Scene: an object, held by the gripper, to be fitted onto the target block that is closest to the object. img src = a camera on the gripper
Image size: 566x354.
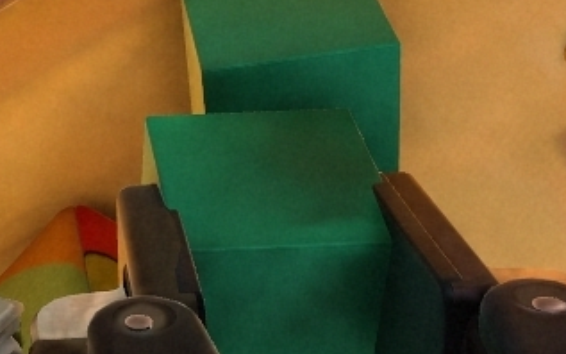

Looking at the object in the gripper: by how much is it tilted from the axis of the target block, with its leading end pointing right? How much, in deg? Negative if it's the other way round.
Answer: -2
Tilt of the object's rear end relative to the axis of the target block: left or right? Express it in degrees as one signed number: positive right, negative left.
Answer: +2
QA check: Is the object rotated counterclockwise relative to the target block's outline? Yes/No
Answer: No
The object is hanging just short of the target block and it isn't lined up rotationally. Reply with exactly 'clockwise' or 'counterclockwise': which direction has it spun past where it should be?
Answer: clockwise
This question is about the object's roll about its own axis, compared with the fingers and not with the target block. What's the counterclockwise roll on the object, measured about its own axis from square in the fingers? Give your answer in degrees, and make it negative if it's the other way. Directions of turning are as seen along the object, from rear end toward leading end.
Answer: -2
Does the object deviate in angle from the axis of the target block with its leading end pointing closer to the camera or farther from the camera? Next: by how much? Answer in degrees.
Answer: closer, 2°
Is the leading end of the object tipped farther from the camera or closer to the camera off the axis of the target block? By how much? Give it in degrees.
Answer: closer, 2°
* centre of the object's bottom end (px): (238, 191)
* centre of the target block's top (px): (304, 138)
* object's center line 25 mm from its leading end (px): (274, 309)
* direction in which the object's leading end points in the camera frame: [-0.07, -0.58, 0.81]
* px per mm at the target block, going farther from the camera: 5.3
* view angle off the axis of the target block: 36°
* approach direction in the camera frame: [-0.02, -0.56, 0.83]
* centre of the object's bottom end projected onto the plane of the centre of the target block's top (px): (229, 159)
